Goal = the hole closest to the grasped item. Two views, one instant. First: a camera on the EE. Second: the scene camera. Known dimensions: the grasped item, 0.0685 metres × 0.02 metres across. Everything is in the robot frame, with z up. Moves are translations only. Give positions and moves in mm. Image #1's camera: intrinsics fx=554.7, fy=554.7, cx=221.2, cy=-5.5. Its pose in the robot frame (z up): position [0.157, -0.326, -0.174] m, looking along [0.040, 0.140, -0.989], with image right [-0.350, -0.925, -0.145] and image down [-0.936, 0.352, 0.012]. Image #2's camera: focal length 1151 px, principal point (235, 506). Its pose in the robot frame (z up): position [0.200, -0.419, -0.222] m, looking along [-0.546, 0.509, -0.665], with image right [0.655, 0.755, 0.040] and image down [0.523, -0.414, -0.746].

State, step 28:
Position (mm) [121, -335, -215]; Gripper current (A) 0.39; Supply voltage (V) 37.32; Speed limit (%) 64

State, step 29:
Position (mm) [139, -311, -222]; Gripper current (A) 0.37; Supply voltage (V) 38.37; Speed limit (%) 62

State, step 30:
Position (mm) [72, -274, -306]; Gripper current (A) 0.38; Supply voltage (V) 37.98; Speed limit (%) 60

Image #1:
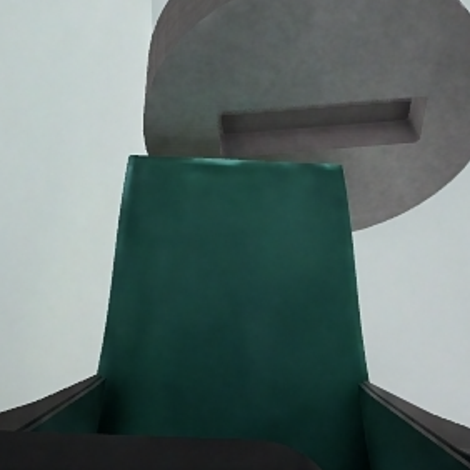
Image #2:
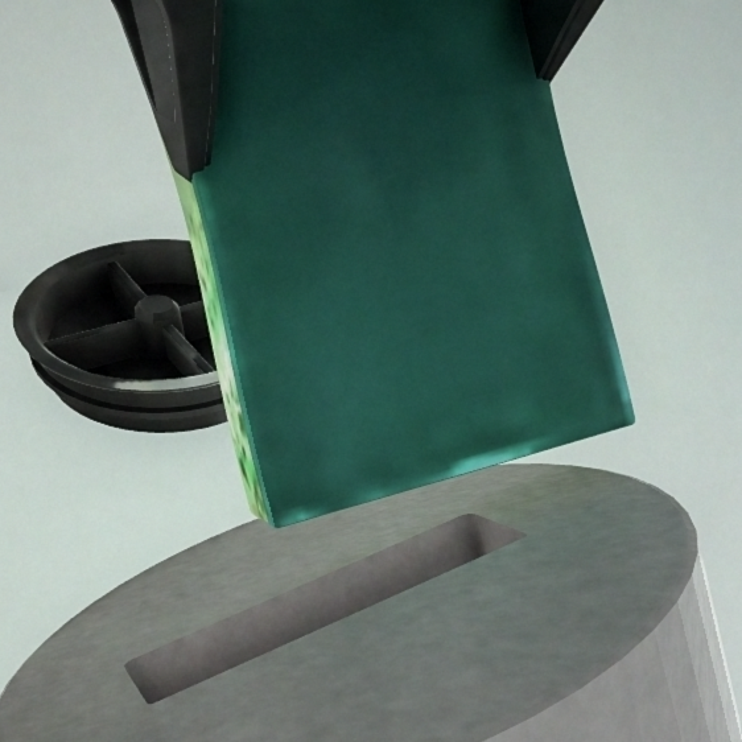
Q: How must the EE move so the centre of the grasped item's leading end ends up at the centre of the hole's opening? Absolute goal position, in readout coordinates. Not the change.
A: [76, -306, -315]

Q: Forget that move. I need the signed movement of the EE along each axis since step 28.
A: [-49, 61, -91]

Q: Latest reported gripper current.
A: 0.38 A

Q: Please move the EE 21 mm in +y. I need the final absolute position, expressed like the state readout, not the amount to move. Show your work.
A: Now at [72, -274, -306]
Move by [0, 21, 0]
x: 72 + 0 = 72
y: -274 + 21 = -253
z: -306 + 0 = -306
Answer: [72, -253, -306]
